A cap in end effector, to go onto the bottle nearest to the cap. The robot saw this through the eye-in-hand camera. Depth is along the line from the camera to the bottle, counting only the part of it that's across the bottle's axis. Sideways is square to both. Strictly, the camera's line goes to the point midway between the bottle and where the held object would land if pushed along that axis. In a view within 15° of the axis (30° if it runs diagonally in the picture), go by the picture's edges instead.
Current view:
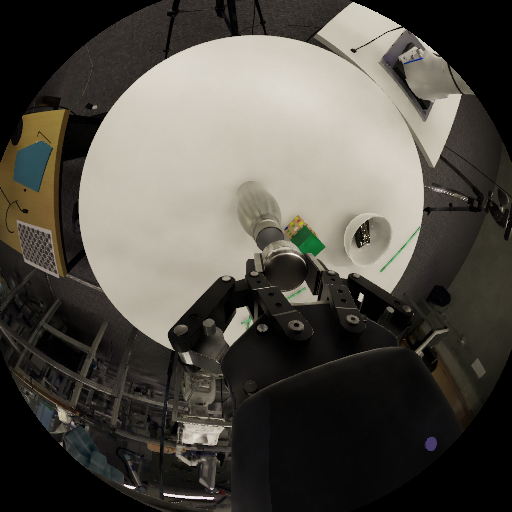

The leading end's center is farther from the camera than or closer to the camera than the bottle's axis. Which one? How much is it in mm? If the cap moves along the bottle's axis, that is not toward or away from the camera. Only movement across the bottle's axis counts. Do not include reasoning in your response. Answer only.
farther, 2 mm
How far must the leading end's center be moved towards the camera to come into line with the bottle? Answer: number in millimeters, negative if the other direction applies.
2
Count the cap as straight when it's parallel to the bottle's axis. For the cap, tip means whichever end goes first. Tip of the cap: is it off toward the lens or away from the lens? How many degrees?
Away from the lens, 9°
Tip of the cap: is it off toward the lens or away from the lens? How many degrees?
Away from the lens, 9°
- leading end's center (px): [280, 260]
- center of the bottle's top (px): [270, 239]
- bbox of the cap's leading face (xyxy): [259, 240, 300, 278]
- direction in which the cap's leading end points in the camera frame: [-0.06, -0.37, 0.93]
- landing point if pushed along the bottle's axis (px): [272, 240]
